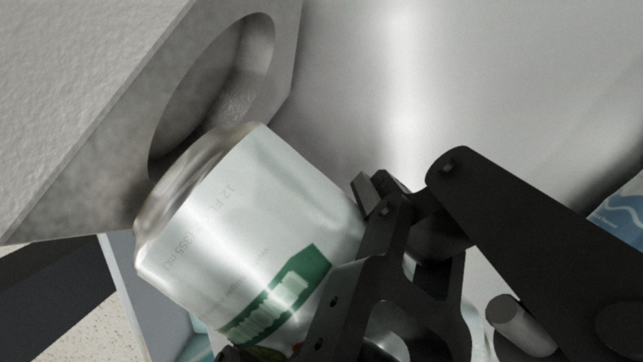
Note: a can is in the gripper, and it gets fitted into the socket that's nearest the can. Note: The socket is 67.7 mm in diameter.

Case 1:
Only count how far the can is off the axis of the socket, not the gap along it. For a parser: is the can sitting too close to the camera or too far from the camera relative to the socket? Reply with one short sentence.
It is too far from the camera.

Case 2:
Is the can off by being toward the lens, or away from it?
Away from the lens, 3 mm.

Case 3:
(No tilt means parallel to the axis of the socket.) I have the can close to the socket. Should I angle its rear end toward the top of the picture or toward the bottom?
Top

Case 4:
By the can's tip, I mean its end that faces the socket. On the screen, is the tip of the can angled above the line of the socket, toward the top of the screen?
Yes

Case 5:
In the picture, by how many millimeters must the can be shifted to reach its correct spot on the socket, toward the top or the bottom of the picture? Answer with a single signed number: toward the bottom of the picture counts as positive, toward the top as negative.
-27 mm

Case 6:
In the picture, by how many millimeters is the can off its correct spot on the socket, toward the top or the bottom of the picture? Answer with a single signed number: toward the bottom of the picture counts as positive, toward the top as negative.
+27 mm

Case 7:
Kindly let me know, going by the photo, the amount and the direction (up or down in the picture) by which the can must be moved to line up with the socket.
Up, 27 mm

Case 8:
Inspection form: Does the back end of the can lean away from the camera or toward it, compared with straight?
The back end leans 4° away from the camera.
